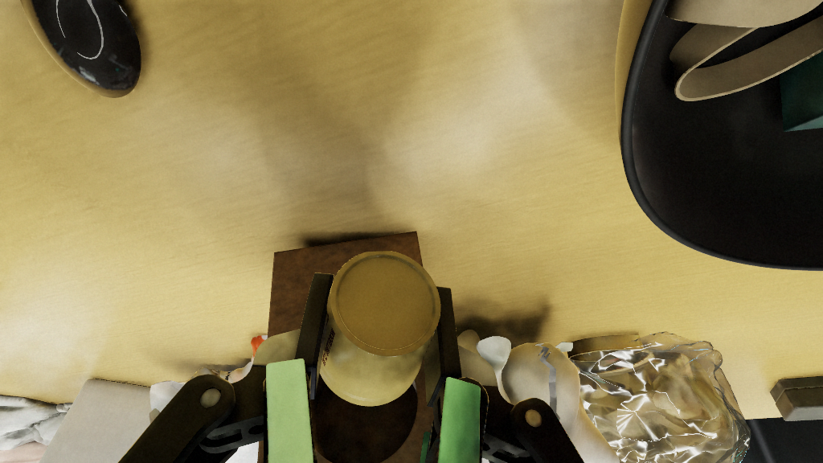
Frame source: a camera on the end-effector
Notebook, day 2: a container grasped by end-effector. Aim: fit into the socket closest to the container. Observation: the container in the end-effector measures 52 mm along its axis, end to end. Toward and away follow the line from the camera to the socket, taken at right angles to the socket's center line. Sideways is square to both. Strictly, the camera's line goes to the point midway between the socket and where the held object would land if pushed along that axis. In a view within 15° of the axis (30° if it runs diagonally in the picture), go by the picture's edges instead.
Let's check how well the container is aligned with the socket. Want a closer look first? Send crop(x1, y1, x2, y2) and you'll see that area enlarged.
crop(220, 183, 500, 463)
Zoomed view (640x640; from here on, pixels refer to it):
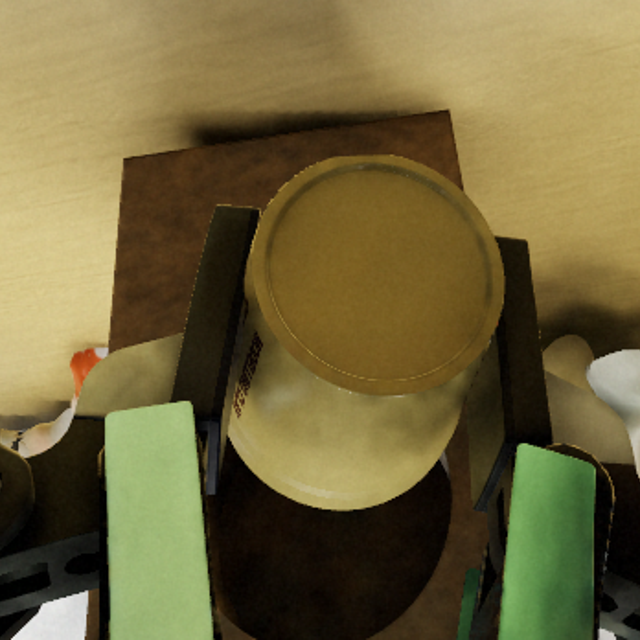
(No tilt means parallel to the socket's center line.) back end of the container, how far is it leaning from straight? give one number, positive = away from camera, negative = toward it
-9°
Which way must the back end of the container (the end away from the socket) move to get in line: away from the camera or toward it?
Away from the camera
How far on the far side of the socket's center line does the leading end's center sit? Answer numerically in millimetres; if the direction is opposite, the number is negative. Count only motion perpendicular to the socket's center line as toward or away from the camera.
11.4
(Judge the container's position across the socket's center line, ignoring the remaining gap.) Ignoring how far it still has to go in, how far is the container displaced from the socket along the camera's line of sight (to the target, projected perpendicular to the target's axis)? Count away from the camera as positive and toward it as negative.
+11.4 mm
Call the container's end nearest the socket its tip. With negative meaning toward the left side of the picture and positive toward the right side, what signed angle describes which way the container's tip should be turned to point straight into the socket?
+12°
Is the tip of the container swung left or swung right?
It's swung left.
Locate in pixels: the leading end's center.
x=340, y=377
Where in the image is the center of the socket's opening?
x=318, y=495
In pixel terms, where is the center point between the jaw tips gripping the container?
x=365, y=250
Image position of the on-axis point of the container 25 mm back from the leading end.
x=357, y=327
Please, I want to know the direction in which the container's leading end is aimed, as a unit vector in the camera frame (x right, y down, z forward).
[-0.20, 0.56, 0.81]
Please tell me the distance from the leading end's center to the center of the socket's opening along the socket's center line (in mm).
17.4 mm
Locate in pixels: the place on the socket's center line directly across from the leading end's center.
x=301, y=468
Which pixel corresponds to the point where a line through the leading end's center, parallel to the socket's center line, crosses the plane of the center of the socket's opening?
x=353, y=409
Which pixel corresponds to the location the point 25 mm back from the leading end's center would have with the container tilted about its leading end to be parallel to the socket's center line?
x=317, y=321
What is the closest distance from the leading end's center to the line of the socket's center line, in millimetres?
17.4 mm
